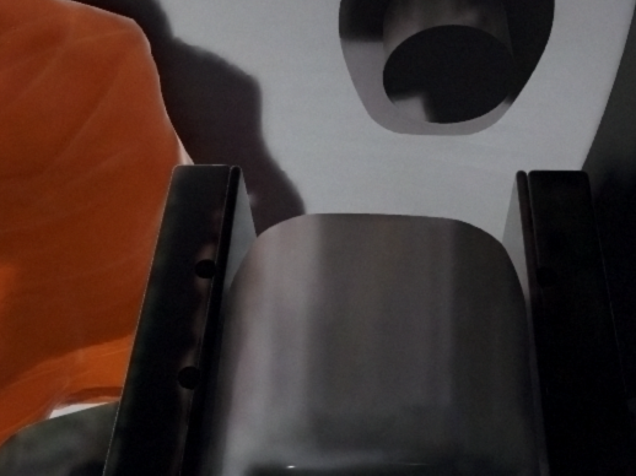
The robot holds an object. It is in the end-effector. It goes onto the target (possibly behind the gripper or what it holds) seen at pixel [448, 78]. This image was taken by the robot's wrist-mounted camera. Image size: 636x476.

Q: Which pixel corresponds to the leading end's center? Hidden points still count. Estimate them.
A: (373, 339)

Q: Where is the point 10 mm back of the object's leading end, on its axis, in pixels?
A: (371, 432)

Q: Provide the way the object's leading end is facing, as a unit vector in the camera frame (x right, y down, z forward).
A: [0.04, -0.79, 0.61]

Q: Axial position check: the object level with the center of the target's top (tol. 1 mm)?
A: No

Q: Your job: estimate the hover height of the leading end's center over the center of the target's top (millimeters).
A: 42 mm

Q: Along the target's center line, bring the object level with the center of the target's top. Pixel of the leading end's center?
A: (379, 79)

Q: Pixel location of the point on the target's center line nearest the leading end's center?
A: (465, 340)

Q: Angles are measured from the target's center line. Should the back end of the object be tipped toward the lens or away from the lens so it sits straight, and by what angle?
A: Toward the lens, 4°

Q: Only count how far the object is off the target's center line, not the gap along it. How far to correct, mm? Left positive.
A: -9 mm

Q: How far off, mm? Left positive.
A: 9 mm

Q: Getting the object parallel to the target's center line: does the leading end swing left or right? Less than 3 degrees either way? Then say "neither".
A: neither
